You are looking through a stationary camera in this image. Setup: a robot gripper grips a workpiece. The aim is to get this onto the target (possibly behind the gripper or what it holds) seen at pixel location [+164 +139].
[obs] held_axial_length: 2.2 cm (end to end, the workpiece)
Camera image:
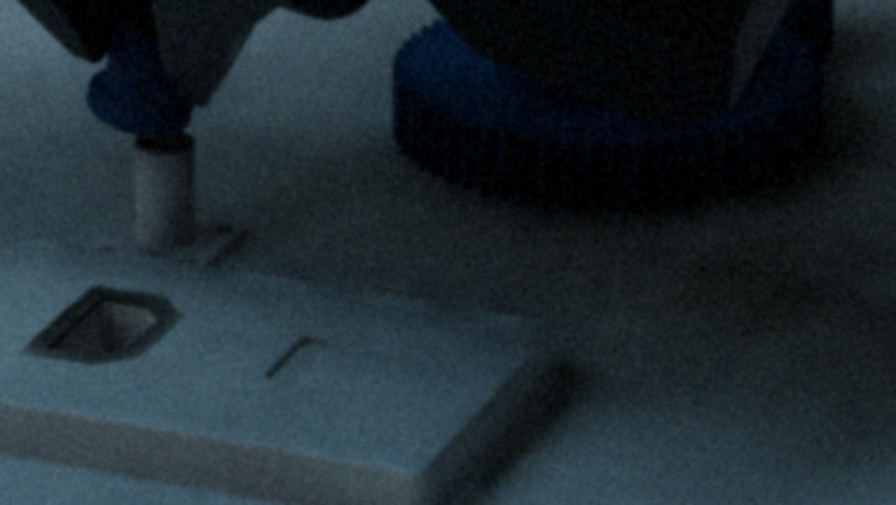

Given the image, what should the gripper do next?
Swing the workpiece's upper end 13° to the left and 6° away from the viewer, pivoting on its lower end. Move the workpiece 3.7 mm to the right and 1.4 mm toward the viewer. Then guide it straight on.
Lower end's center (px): (137, 111)
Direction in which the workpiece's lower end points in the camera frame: [-0.21, 0.84, 0.51]
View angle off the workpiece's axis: 63°
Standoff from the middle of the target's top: 3.7 mm
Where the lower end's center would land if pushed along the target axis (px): (138, 136)
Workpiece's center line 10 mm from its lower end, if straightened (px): (136, 44)
